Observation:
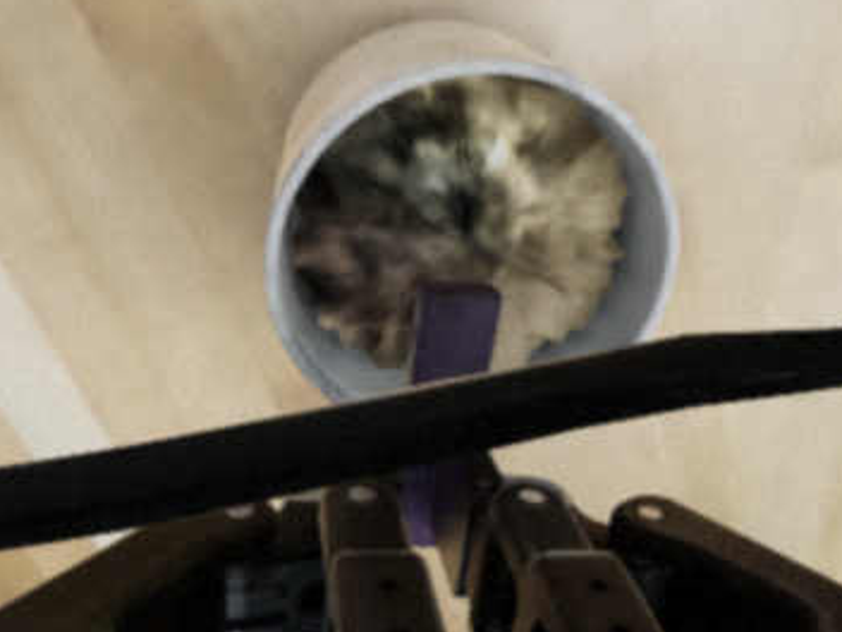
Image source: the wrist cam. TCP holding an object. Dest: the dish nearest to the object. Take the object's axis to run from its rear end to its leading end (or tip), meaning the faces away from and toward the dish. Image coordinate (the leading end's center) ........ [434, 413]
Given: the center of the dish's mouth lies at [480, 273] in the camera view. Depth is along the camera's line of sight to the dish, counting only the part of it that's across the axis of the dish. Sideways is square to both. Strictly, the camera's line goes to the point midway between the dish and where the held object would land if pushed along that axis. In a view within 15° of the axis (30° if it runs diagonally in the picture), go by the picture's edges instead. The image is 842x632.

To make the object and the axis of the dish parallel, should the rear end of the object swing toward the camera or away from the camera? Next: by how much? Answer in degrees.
away, 7°
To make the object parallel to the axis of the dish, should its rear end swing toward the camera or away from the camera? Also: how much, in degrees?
away, 7°
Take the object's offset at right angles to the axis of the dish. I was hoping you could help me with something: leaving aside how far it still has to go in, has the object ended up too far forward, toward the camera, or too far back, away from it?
back
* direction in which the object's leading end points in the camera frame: [0.09, -0.37, 0.93]
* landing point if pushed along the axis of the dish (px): [426, 376]
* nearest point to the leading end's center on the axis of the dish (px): [494, 305]
